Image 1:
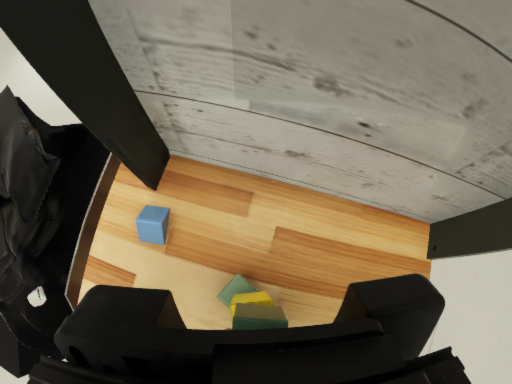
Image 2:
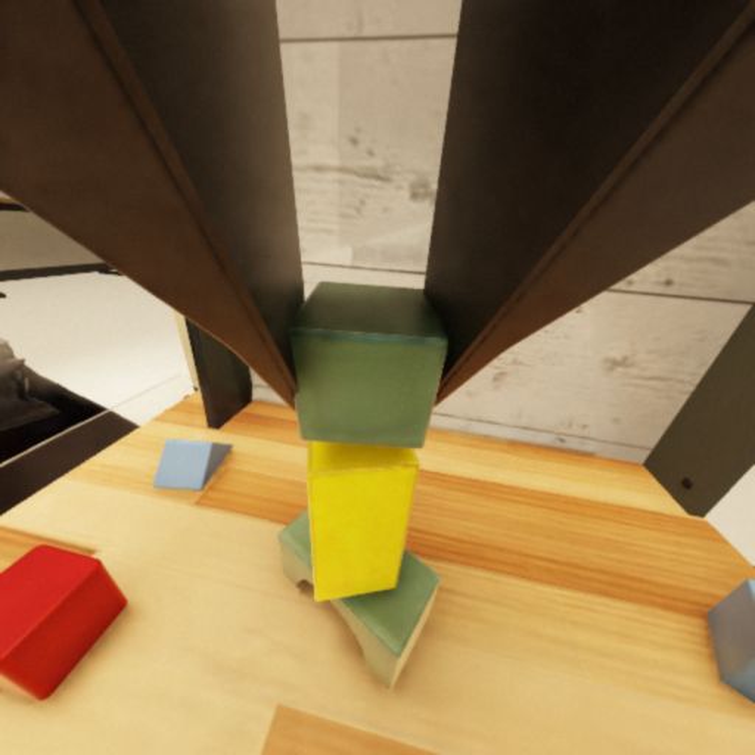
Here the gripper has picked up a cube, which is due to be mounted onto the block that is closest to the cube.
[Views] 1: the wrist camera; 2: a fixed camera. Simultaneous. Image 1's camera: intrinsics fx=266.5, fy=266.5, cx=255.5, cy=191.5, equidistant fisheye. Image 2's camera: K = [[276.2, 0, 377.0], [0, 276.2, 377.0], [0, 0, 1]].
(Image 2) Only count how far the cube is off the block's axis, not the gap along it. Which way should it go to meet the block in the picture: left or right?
Left

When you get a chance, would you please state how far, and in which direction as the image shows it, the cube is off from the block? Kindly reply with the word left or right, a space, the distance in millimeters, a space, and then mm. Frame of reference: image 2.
right 1.7 mm

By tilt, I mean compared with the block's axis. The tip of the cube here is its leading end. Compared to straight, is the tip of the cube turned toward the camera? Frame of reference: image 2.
No

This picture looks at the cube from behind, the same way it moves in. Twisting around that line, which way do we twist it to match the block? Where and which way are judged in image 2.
Counterclockwise.
